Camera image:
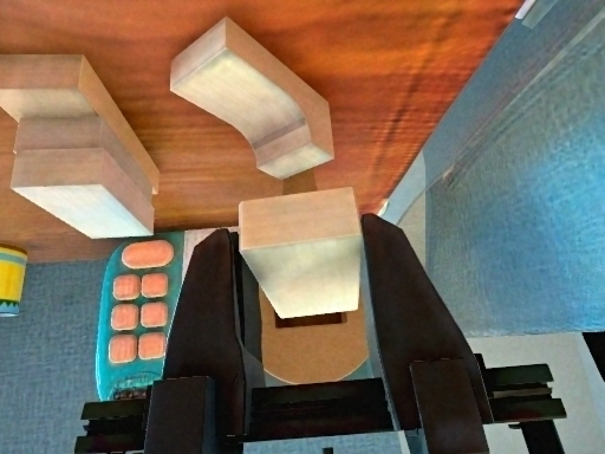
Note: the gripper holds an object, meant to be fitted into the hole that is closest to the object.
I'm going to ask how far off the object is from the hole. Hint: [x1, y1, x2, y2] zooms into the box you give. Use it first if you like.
[230, 200, 430, 400]
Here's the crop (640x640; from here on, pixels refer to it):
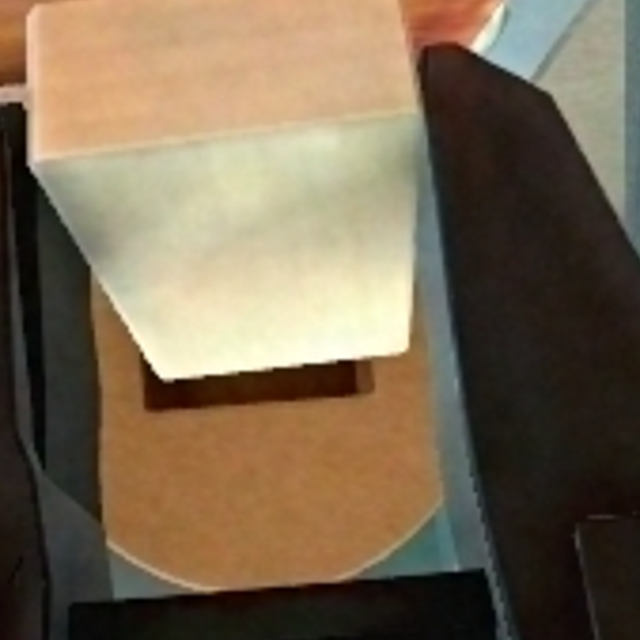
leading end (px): (277, 308)
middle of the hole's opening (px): (254, 337)
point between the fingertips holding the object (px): (235, 127)
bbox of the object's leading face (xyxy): [152, 237, 409, 382]
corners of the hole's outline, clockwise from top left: (136, 281), (361, 265), (375, 394), (143, 412)
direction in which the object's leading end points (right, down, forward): [0.11, 0.48, 0.87]
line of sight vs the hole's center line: 7.6 degrees
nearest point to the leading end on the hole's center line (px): (277, 308)
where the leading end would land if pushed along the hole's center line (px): (254, 338)
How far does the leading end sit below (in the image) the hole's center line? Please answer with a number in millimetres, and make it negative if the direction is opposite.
0.1
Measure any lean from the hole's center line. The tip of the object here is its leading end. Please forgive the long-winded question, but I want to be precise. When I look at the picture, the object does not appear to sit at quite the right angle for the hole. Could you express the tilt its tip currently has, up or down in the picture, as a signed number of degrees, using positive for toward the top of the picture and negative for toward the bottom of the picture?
-10.8°
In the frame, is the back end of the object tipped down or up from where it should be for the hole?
up
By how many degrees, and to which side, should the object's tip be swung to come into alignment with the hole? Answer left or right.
9.8 degrees, left
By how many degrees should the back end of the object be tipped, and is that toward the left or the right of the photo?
9.8°, toward the right.
